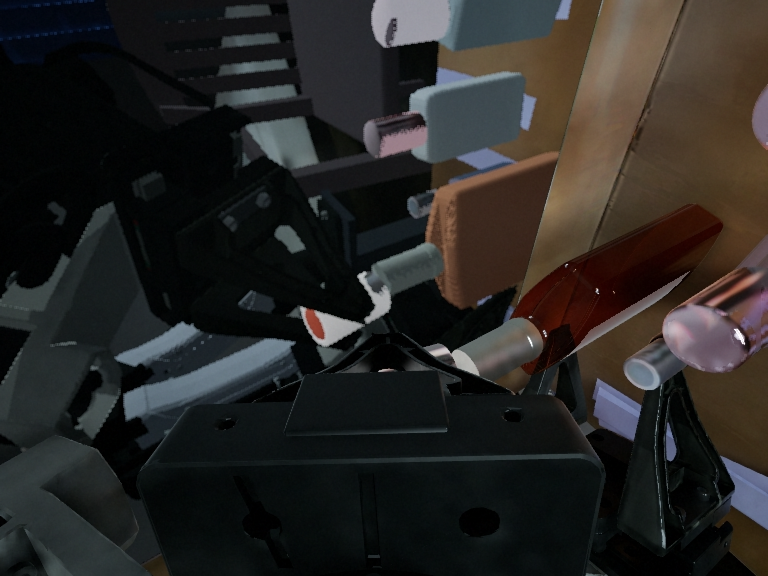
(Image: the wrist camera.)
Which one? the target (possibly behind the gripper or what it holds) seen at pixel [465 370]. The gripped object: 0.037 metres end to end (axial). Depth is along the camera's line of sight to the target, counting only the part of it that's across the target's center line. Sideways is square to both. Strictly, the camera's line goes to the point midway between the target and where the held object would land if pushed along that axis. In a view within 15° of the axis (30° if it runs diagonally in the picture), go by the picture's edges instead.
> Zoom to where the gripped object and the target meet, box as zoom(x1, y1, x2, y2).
zoom(400, 310, 500, 410)
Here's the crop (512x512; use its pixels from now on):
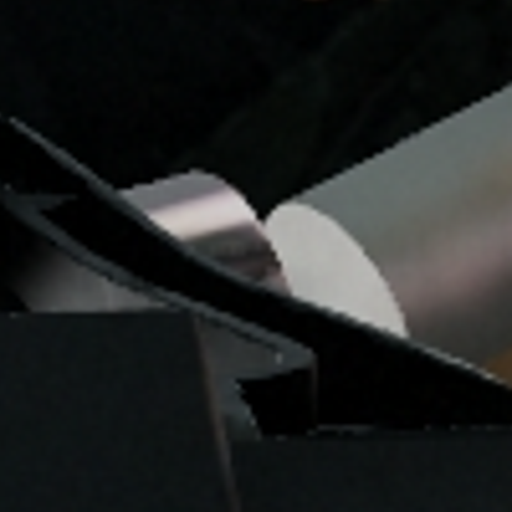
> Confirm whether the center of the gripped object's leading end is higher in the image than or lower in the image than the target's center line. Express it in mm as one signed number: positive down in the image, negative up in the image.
-4
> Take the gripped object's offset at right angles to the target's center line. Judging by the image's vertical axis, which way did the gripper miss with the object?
Up
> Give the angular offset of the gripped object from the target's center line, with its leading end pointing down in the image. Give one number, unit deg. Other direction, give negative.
10.5
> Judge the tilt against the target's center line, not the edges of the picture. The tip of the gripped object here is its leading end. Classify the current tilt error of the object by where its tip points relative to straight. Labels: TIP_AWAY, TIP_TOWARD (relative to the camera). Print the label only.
TIP_TOWARD
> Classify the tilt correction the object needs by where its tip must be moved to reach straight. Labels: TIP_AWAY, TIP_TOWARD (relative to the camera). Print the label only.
TIP_AWAY
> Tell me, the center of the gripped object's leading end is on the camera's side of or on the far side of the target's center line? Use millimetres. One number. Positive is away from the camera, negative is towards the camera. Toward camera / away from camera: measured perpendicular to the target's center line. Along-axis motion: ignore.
4
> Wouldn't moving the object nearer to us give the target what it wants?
Yes
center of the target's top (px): (335, 310)
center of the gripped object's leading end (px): (236, 311)
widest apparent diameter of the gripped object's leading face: 297 px
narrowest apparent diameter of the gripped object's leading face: 112 px
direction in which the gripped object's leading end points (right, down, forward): [0.93, -0.20, 0.29]
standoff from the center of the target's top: 6 mm
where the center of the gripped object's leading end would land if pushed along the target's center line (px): (292, 281)
